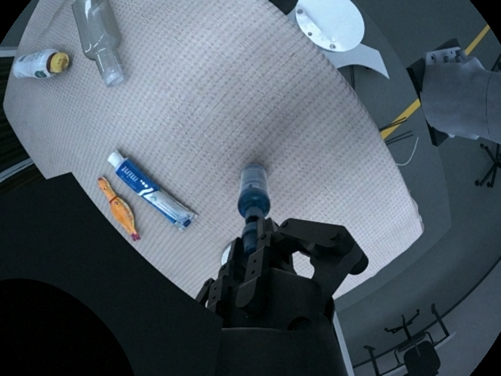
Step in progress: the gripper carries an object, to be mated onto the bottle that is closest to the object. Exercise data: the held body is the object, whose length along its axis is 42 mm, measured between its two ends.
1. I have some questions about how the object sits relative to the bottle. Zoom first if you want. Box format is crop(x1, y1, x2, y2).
crop(210, 190, 310, 290)
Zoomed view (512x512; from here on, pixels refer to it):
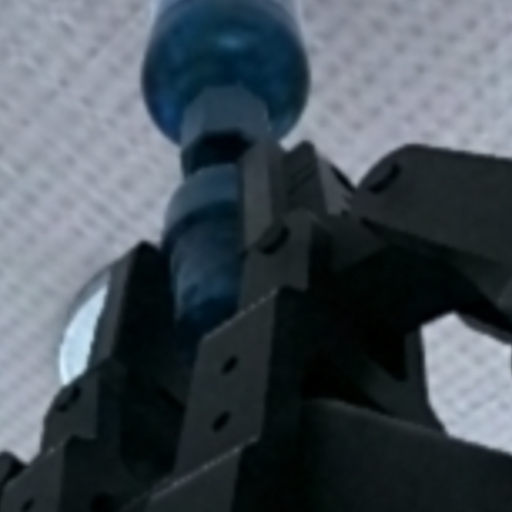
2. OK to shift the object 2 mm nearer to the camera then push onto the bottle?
No. Tilt the object's rear end 10.3° further from the camera, pivoting on its leading end. Then make that move, and slide it straight on.
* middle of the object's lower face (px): (230, 219)
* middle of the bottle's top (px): (225, 166)
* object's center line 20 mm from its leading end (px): (228, 272)
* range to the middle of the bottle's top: 20.5 cm
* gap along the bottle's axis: 15 mm
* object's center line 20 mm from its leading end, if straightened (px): (230, 289)
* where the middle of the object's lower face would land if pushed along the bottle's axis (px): (230, 173)
